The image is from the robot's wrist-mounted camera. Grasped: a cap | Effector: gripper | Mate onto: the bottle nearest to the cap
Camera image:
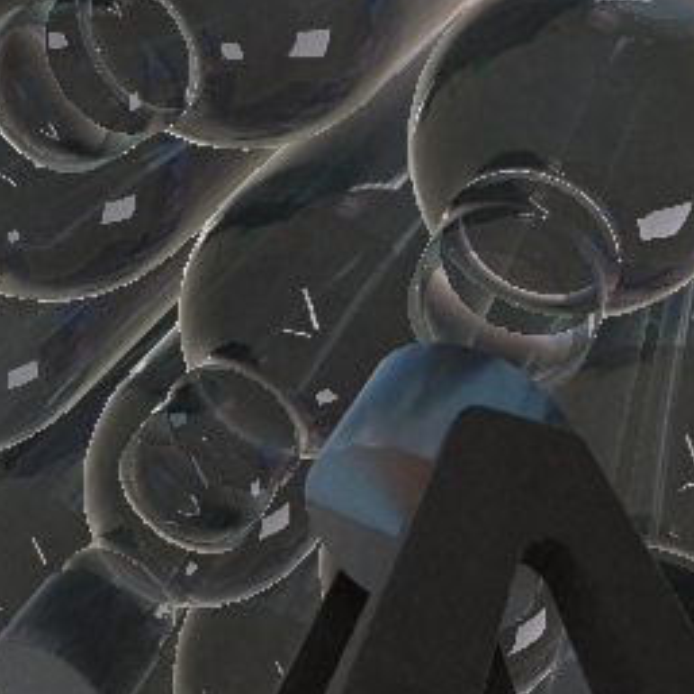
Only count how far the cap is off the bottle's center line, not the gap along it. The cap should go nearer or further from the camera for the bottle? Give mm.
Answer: Nearer, 8 mm.
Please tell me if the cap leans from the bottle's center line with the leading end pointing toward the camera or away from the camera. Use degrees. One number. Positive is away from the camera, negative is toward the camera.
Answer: -8
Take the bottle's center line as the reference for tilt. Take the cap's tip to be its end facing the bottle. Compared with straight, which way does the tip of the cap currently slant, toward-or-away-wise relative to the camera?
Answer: Toward the camera
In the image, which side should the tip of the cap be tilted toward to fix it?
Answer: Left
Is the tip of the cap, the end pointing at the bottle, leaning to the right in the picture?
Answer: Yes
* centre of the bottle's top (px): [496, 319]
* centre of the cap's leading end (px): [471, 433]
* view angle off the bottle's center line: 37 degrees
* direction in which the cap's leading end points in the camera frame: [0.41, -0.47, 0.78]
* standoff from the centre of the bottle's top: 11 mm
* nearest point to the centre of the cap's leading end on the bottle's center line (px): [472, 373]
